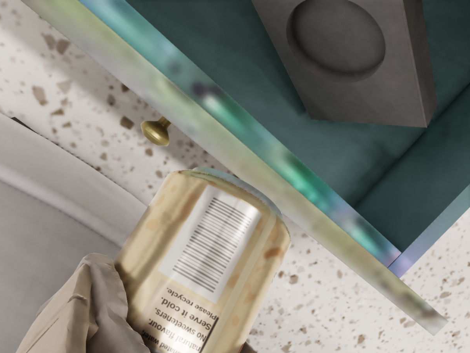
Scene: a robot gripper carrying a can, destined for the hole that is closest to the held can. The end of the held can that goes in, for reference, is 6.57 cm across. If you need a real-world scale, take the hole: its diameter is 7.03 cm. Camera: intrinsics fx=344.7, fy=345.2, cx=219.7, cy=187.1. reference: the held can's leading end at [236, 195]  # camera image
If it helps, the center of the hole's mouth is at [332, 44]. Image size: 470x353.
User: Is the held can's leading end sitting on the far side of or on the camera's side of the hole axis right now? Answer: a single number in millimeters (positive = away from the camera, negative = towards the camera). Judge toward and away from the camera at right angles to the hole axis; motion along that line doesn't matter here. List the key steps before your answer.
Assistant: Leading end at [236, 195], hole at [332, 44]
Gap along the axis ≈ 137.3 mm
Pushed straight in, it lands at [355, 7]
Its miss has a component of 43.4 px towards the camera
Scale that way ≈ 1.31 px/mm
Offset = 43.4 / 1.31 = 33.1 mm
So: -33.1
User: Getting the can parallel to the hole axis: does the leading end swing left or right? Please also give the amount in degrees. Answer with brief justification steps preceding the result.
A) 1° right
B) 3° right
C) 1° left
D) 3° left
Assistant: Leading end at [236, 195]
50 mm back along its center line: [183, 290]
If it were straight, that would be at [178, 287]
The difference has a component of 6.5 px right
At about 2.27 px/mm, that's 6.5 / 2.27 = 2.9 mm
Its tail end leans asin(2.9 / 50) = 3° that way, so its leading end points left
So: B
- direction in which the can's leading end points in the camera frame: [0.48, -0.83, 0.28]
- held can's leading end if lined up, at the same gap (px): [227, 209]
